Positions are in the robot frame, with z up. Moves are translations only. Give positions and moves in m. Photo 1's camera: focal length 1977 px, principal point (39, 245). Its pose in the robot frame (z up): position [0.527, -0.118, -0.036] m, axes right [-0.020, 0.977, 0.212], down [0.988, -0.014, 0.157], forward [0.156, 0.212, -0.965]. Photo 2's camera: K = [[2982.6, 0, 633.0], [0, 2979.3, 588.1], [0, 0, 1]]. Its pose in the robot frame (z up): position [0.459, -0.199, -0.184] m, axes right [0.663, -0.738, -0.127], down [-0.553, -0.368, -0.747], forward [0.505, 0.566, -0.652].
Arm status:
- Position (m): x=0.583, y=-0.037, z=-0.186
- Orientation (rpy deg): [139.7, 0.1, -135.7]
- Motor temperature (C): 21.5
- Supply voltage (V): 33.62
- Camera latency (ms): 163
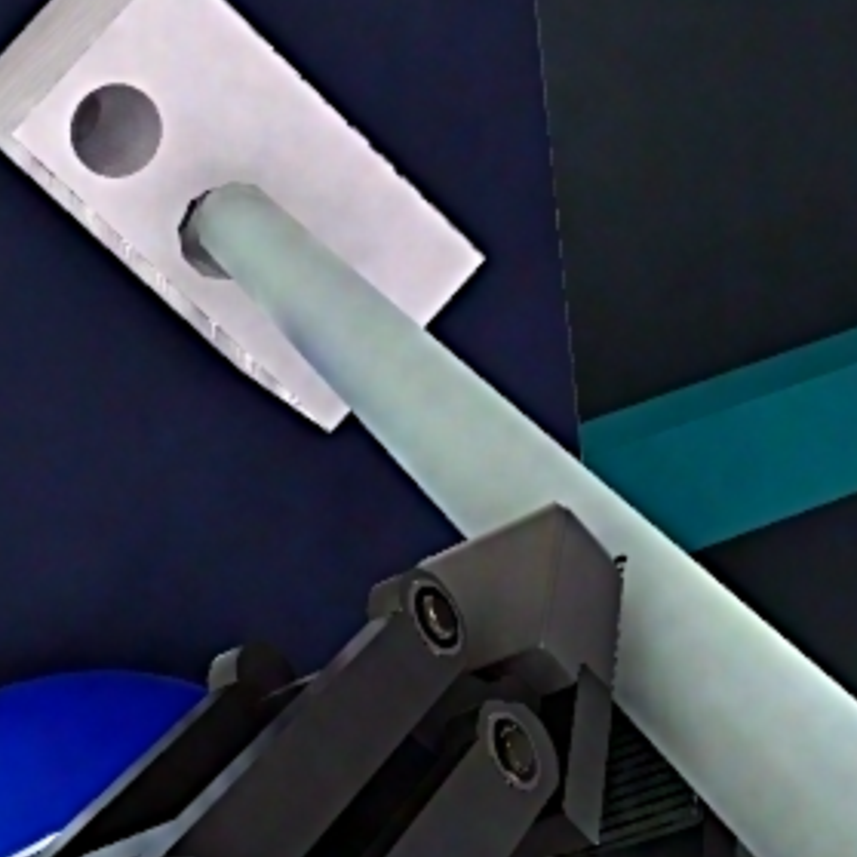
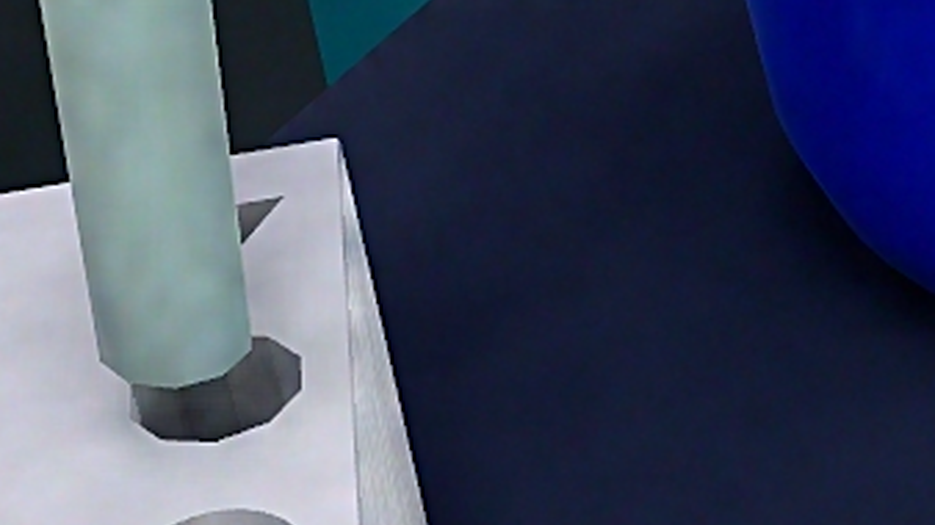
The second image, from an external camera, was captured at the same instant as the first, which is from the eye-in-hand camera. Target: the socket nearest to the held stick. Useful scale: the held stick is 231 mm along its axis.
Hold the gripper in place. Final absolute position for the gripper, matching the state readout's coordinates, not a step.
x=0.583, y=-0.037, z=-0.186

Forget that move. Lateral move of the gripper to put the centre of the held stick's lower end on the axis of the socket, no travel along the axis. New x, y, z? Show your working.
Now at x=0.583, y=-0.037, z=-0.186
Move by x=0.003, y=0.000, z=0.000
x: 0.583 + 0.003 = 0.586
y: -0.037 + 0.000 = -0.037
z: -0.186 + 0.000 = -0.186
Answer: x=0.586, y=-0.037, z=-0.186
